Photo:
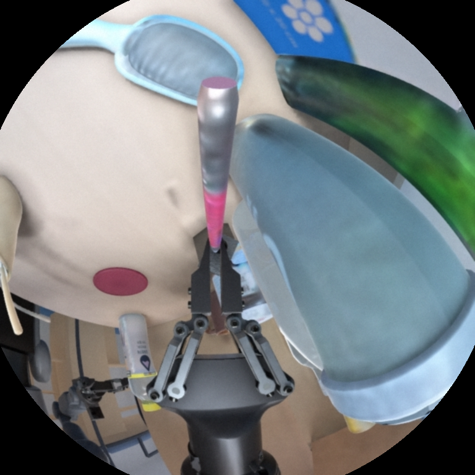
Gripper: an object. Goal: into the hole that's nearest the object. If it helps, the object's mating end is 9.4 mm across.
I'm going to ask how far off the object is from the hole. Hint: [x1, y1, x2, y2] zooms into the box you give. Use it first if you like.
[160, 200, 260, 300]
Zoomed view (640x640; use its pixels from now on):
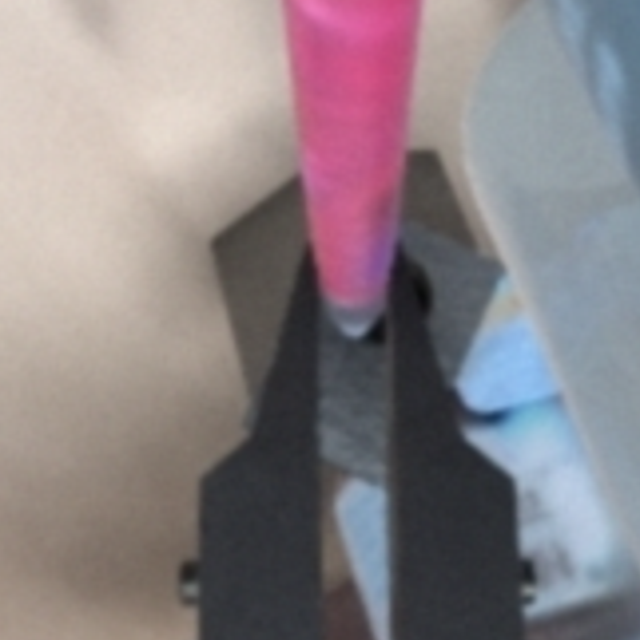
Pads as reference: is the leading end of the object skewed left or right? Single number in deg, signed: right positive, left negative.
2
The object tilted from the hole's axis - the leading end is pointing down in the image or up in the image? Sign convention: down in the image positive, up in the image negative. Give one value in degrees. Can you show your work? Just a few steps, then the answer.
Leading end at [355, 322]
50 mm back along its center line: [353, 217]
If it were straight, that would be at [345, 291]
The difference has a component of 74.6 px up in the image
At about 9.08 px/mm, that's 74.6 / 9.08 = 8.2 mm
Its back end leans asin(8.2 / 50) = 9° that way, so its leading end points down in the image
Final answer: 9
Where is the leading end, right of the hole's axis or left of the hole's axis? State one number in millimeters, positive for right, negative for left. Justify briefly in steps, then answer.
Leading end at [355, 322], hole at [386, 297]
Gap along the axis ≈ 2.2 mm
Pushed straight in, it lands at [355, 323]
Its miss has a component of 30.6 px left
Scale that way ≈ 6.52 px/mm
Offset = 30.6 / 6.52 = 4.7 mm
Final answer: -4.7
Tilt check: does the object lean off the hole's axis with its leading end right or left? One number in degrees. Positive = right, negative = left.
-1
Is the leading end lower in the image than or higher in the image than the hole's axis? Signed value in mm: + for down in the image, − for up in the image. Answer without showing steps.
4.2
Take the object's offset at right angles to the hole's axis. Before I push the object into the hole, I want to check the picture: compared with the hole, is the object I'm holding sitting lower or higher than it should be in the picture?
lower
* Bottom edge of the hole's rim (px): [385, 344]
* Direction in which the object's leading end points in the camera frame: [-0.11, 0.30, 0.95]
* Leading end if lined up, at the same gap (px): [386, 295]
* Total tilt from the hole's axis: 10 degrees
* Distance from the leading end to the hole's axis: 6.3 mm
